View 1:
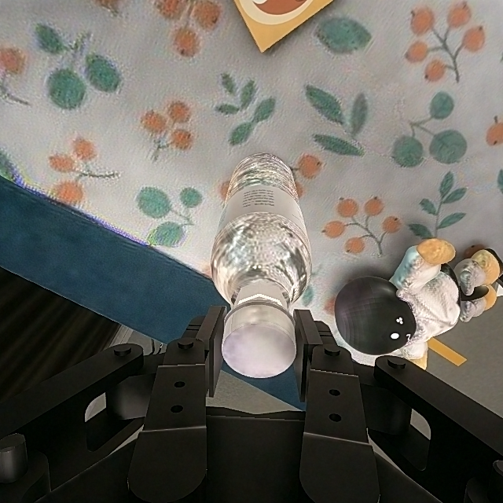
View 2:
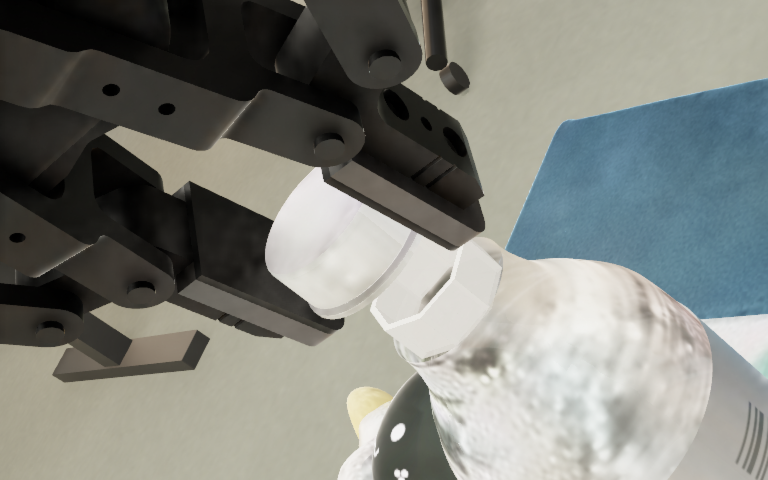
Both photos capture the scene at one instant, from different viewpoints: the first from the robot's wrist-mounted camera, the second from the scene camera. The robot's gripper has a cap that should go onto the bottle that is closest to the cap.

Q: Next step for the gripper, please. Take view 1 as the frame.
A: Move the cap 3.8 mm away from the camera. Then push it straight on.
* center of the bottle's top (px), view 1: (260, 316)
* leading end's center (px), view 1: (259, 328)
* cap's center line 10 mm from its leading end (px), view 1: (258, 345)
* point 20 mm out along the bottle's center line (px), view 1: (259, 346)
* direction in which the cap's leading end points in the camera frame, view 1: [0.04, -0.47, 0.88]
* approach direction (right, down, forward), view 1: [0.03, -0.47, 0.88]
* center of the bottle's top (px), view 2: (416, 274)
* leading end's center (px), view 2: (369, 249)
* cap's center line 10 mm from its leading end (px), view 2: (332, 220)
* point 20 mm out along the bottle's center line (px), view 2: (344, 218)
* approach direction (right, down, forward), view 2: [0.70, 0.55, 0.45]
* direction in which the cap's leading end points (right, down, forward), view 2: [0.69, 0.56, 0.46]
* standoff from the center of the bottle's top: 13.3 mm
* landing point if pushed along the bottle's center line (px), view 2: (417, 287)
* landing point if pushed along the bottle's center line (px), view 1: (259, 309)
